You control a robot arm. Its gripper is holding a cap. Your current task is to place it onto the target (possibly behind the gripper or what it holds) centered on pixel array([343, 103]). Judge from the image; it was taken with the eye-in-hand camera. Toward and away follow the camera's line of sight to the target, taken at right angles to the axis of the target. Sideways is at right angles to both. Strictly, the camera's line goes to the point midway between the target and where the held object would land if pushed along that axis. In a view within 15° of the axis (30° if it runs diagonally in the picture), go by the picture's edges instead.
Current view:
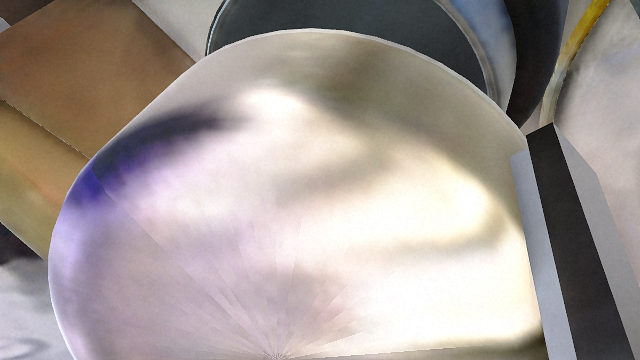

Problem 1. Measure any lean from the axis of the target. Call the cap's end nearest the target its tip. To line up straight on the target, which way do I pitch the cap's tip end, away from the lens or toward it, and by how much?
Toward the lens, 5.3°

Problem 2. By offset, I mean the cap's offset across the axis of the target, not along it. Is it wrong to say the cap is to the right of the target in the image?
No

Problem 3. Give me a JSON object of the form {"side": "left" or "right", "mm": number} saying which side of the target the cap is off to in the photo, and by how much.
{"side": "right", "mm": 10}
